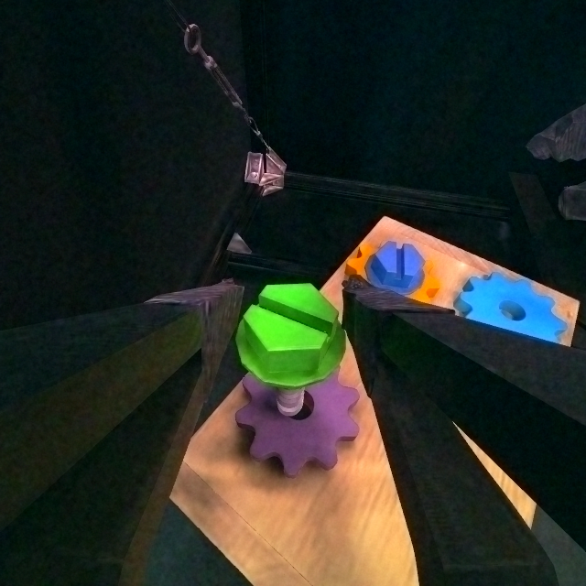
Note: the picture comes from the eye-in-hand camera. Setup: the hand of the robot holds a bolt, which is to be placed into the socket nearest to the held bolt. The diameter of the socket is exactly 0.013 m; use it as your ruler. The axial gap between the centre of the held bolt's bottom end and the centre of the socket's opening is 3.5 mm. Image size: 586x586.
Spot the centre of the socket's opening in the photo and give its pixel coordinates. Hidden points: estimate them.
[298, 403]
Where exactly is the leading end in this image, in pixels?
[289, 403]
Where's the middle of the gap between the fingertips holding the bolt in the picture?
[292, 290]
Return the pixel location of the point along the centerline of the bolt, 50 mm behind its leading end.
[290, 334]
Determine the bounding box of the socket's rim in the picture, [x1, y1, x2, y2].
[283, 388, 314, 419]
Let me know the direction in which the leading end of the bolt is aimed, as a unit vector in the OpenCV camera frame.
[-0.01, 0.68, 0.74]
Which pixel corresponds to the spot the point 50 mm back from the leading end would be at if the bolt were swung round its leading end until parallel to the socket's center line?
[291, 348]
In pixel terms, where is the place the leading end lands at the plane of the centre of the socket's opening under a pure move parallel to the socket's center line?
[289, 406]
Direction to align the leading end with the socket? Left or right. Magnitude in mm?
Right, 3.7 mm
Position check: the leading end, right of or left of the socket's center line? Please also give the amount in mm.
Left, 3.7 mm
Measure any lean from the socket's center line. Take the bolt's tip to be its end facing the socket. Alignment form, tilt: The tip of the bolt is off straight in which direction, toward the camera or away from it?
The tip is off straight by 5° toward the camera.
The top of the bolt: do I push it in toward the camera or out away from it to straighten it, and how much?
In toward the camera, 5 degrees
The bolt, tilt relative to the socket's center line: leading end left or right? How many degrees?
Right, 1°
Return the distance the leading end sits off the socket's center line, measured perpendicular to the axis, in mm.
4.0 mm
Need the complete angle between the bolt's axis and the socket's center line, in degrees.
5°
